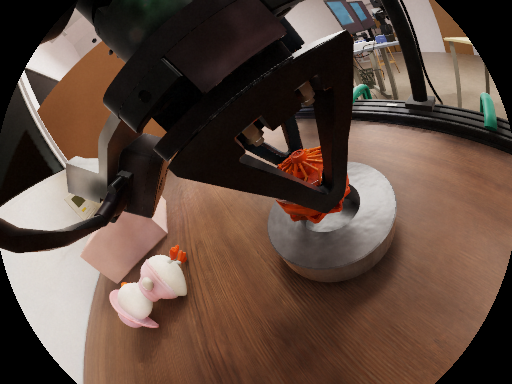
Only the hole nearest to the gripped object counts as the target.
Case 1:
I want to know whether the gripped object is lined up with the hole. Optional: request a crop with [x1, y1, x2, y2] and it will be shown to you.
[250, 120, 400, 270]
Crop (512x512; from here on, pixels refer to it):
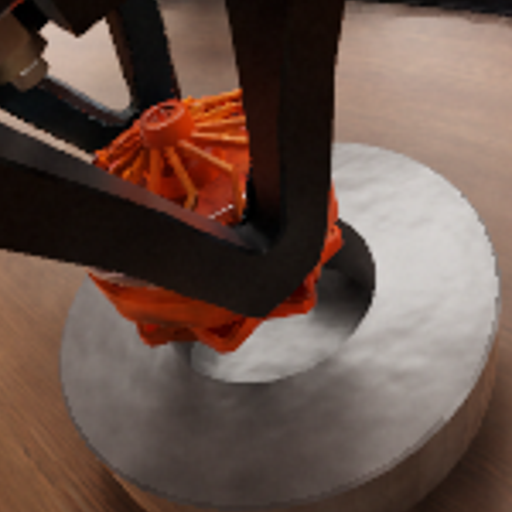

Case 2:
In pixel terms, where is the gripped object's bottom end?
(224, 259)

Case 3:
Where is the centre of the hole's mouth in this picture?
(265, 286)

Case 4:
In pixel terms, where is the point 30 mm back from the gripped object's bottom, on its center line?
(174, 142)

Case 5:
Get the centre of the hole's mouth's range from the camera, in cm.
14.8 cm

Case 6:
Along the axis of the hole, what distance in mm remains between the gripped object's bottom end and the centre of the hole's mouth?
19.3 mm

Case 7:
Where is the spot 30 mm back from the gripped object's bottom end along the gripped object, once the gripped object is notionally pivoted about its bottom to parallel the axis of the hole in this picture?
(171, 144)

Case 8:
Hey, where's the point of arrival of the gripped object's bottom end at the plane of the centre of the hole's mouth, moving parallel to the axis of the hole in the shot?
(248, 317)

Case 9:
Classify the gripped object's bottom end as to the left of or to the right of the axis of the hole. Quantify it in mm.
Left, 6.3 mm

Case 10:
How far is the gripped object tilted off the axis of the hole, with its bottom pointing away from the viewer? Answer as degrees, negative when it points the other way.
-1

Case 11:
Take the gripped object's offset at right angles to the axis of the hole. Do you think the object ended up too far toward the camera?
Yes

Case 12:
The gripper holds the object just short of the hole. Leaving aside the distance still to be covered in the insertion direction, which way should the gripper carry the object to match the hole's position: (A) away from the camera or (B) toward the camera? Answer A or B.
A

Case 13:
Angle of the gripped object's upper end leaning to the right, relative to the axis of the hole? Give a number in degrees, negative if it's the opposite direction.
1

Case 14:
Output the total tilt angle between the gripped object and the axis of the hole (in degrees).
1°
